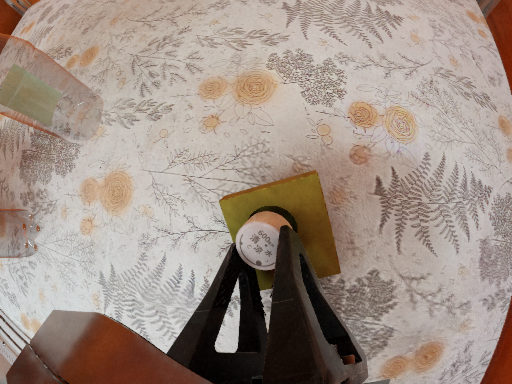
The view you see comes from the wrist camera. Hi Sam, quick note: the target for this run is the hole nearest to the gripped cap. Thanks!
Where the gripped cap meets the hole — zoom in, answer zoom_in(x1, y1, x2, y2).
zoom_in(220, 190, 320, 290)
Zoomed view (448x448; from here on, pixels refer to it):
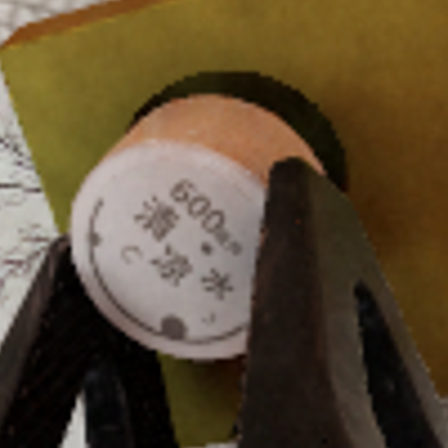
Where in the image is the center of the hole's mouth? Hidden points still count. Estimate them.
(231, 182)
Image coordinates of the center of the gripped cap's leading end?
(220, 204)
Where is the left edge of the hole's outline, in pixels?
(118, 154)
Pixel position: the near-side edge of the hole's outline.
(257, 73)
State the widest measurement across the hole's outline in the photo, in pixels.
232 px
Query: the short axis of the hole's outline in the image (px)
214 px
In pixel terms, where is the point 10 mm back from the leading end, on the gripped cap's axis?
(193, 238)
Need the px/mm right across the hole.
7.8
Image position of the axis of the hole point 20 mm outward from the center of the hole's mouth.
(215, 247)
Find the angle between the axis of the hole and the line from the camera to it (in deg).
22 degrees
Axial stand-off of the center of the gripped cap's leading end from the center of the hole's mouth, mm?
4 mm
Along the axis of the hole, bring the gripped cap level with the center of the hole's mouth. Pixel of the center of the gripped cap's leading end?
(223, 193)
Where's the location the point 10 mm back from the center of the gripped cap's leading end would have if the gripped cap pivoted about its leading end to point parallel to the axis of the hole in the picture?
(211, 237)
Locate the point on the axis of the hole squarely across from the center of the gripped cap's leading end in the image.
(228, 193)
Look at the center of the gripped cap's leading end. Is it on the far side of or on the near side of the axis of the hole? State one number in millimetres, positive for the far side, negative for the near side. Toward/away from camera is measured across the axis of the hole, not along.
2
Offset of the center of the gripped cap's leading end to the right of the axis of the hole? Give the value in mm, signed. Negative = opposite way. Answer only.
-1
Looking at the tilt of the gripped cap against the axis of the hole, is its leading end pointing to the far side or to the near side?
near side
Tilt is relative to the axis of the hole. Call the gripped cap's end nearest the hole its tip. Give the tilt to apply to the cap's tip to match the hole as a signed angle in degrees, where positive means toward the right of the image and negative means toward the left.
-12°
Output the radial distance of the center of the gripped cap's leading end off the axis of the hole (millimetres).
2 mm
